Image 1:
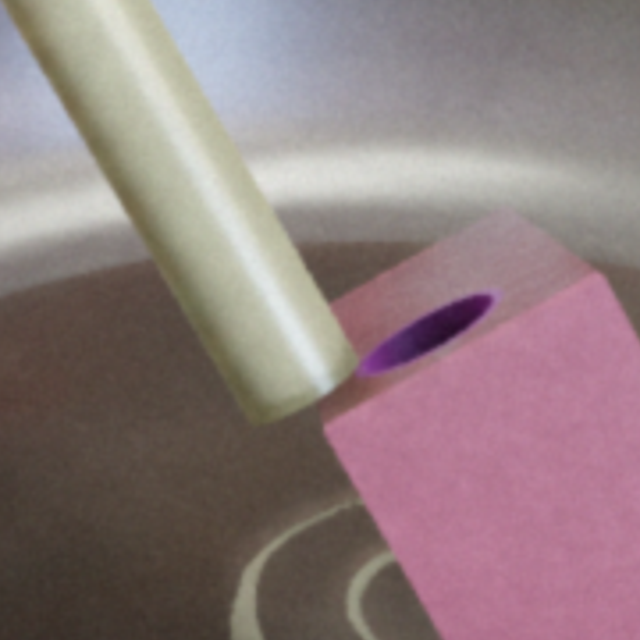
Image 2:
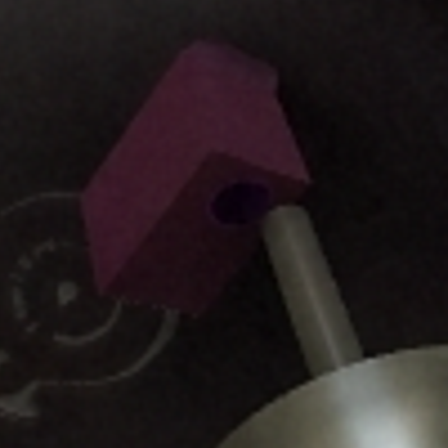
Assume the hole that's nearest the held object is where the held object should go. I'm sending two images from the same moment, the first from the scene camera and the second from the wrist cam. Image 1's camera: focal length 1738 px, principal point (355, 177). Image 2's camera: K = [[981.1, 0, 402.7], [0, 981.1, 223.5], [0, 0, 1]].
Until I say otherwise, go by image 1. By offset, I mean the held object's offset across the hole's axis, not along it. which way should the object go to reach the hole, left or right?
right

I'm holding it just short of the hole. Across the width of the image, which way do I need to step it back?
To the right.

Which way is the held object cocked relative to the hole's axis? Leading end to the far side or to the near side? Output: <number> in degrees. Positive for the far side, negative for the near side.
0
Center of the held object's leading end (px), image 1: (304, 390)
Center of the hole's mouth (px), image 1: (428, 332)
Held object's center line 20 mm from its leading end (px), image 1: (177, 174)
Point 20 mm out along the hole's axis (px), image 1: (305, 113)
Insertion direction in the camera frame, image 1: [0.48, 0.87, 0.13]
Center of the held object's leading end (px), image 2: (284, 222)
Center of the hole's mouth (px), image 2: (241, 203)
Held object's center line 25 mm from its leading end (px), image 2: (319, 317)
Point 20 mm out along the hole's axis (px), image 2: (266, 279)
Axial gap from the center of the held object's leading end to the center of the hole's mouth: 0.6 mm
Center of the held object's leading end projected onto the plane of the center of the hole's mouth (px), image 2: (283, 220)
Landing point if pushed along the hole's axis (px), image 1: (308, 397)
